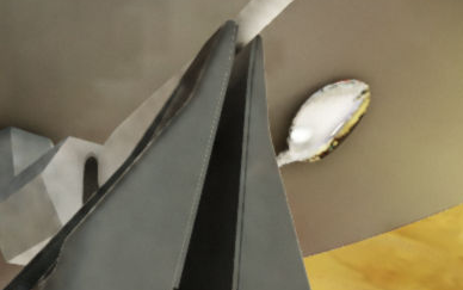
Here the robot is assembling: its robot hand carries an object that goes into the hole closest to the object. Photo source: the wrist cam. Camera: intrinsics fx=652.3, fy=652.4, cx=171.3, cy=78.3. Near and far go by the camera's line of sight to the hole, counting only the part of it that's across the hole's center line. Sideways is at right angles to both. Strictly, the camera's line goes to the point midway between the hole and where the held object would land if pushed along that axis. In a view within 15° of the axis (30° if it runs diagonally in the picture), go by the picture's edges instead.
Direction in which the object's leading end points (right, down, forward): [-0.49, 0.54, 0.69]
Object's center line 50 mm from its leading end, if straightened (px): (191, 118)

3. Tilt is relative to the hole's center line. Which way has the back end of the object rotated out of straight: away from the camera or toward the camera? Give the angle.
Toward the camera, 2°

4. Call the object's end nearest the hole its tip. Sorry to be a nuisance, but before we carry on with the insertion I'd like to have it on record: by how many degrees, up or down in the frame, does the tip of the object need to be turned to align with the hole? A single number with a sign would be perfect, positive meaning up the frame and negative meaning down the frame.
+8°

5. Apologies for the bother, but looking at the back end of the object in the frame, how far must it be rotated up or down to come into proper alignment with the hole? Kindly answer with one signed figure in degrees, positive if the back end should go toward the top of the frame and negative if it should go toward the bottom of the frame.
-8°
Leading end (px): (100, 176)
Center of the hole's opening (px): (91, 186)
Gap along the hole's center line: 2 mm
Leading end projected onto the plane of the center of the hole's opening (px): (98, 177)
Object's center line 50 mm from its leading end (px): (173, 100)

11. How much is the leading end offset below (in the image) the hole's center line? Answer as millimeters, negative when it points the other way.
-1

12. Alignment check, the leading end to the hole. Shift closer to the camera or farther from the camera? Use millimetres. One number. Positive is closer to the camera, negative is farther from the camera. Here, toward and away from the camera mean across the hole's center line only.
4

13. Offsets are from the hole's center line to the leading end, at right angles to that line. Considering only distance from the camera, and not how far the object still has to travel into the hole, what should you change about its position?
Move it closer to the camera
